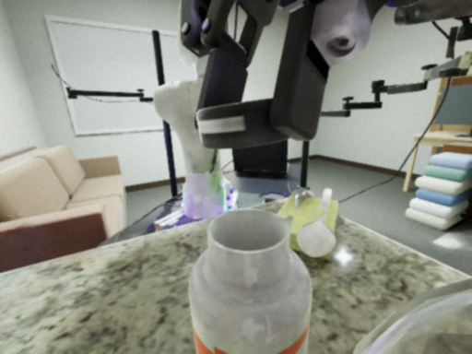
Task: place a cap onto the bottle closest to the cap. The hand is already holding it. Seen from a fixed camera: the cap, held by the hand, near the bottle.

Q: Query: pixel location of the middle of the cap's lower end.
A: (248, 138)

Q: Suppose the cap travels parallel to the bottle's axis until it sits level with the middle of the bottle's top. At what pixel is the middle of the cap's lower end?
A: (249, 205)

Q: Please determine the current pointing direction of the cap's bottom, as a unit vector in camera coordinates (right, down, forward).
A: [0.14, 0.94, 0.31]

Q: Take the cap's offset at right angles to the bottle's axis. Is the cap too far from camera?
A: Yes

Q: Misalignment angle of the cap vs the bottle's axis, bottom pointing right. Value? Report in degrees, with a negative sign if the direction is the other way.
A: +5.7

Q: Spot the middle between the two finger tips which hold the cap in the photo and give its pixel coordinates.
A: (243, 134)

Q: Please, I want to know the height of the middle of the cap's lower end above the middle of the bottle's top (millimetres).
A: 31

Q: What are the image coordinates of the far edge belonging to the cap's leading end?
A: (248, 133)

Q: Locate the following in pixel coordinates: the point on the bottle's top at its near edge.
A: (248, 253)

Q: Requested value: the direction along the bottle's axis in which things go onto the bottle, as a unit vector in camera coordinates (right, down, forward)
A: [0.04, 0.95, 0.30]

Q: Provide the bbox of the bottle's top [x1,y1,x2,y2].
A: [206, 208, 290, 253]

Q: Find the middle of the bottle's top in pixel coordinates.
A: (247, 226)

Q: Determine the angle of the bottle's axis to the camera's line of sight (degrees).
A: 59.0
